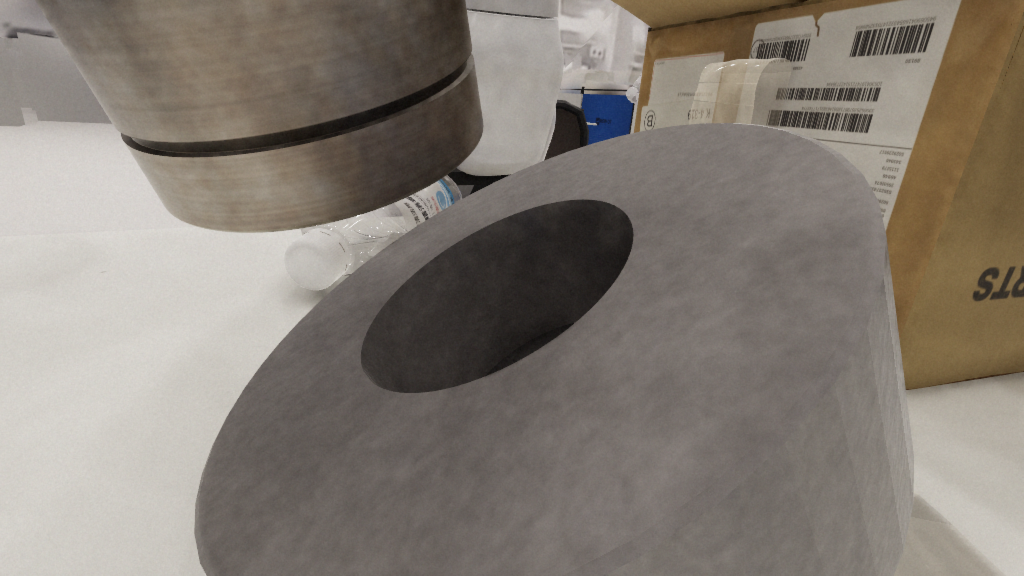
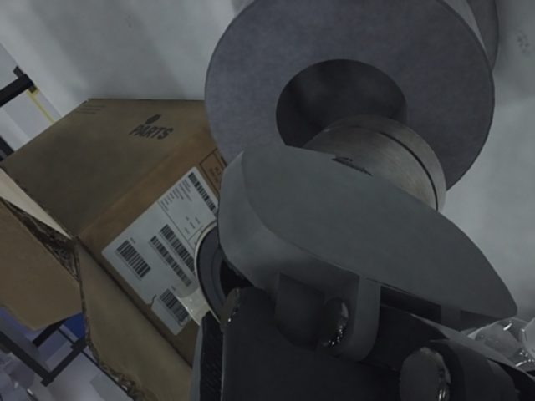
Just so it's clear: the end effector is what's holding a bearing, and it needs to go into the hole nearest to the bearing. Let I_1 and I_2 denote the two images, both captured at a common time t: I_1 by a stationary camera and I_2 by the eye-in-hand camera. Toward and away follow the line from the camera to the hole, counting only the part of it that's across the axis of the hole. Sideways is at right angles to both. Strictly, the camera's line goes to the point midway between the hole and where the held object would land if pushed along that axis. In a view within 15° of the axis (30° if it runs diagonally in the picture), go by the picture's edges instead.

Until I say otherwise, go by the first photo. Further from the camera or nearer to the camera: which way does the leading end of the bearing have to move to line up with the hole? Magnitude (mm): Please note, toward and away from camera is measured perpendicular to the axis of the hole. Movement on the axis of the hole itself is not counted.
nearer, 10.4 mm
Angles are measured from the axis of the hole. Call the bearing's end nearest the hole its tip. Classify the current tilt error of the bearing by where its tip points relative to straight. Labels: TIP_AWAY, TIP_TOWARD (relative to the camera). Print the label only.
TIP_AWAY
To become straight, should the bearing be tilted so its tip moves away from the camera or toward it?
It should be tilted so its tip moves toward the camera.
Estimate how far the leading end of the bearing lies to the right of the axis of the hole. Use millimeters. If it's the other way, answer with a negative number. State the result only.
-10.9
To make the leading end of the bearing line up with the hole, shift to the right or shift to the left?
right
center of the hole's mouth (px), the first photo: (489, 280)
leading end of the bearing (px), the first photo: (331, 149)
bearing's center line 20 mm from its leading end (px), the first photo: (284, 17)
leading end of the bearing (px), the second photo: (372, 182)
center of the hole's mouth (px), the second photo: (340, 121)
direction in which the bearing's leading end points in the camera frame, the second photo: [0.52, -0.47, 0.71]
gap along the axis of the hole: 31.2 mm
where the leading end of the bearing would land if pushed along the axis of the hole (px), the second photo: (374, 134)
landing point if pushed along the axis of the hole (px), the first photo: (427, 292)
